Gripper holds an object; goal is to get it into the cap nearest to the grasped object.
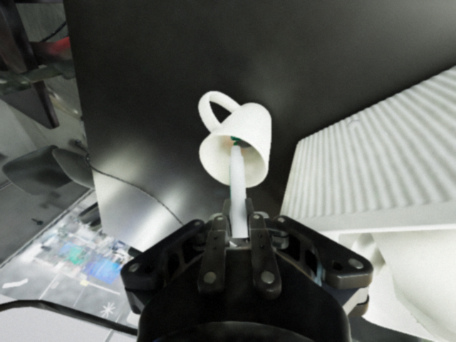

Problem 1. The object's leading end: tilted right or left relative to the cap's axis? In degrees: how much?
left, 4°

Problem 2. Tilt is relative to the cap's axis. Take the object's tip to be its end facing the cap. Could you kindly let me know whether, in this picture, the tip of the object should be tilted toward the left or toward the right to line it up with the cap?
The tip should be tilted toward the right.

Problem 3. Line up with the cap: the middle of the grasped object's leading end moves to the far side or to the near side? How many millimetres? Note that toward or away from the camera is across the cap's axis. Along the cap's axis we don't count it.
Hard to tell from this view: probably between 11 mm to the near side and 10 mm to the far side. I'd look again from closer, or from another side.

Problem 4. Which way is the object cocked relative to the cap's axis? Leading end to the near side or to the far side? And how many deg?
far side, 15°

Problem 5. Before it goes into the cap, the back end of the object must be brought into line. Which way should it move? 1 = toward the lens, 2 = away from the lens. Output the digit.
2
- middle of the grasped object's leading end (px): (235, 142)
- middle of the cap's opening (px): (236, 139)
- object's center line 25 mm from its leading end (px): (236, 160)
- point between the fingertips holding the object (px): (238, 207)
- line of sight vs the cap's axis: 76°
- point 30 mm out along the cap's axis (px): (236, 162)
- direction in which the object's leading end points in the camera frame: [-0.03, -0.95, 0.31]
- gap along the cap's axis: 5 mm
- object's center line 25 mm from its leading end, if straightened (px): (234, 161)
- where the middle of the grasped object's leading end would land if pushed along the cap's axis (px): (235, 138)
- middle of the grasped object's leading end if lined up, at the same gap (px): (236, 143)
